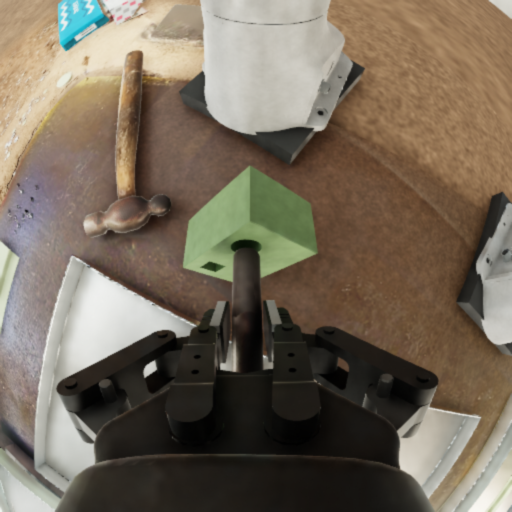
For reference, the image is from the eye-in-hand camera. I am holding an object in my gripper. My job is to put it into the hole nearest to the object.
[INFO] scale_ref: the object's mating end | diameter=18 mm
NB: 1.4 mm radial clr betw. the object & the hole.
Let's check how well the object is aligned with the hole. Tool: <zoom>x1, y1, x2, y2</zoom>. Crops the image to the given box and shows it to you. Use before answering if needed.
<zoom>160, 210, 290, 340</zoom>
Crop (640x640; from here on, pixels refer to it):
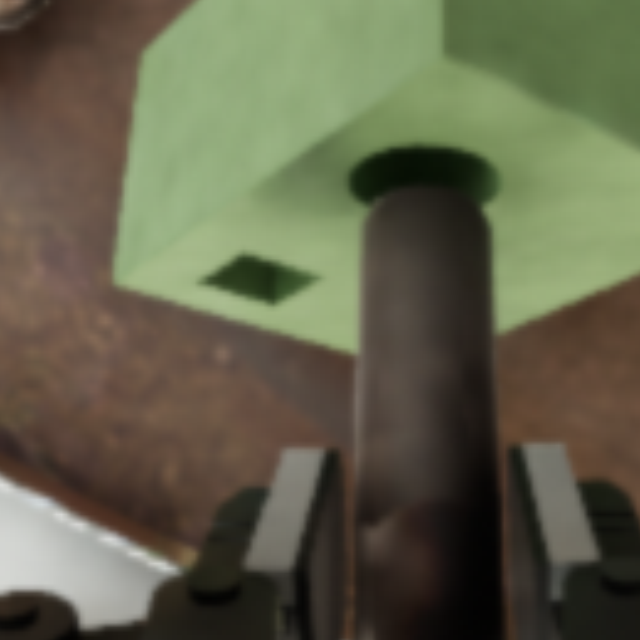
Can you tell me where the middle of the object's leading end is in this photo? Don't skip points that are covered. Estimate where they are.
[426, 211]
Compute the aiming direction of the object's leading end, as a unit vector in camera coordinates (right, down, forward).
[-0.02, -0.89, 0.45]
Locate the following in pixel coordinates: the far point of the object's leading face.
[426, 238]
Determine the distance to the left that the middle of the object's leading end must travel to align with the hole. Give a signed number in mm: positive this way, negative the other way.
0.2
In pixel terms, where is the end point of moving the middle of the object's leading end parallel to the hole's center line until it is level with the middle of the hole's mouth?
[426, 195]
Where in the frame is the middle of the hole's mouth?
[424, 183]
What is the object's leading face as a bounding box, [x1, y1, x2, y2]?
[366, 182, 486, 238]
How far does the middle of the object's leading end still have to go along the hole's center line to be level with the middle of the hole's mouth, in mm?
2.5 mm
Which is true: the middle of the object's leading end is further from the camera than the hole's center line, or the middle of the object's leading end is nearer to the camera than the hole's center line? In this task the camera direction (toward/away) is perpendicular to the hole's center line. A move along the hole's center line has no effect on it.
further
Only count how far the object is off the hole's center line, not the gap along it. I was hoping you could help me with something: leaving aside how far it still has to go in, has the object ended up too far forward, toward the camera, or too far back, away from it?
back
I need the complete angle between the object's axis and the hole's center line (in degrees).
1°
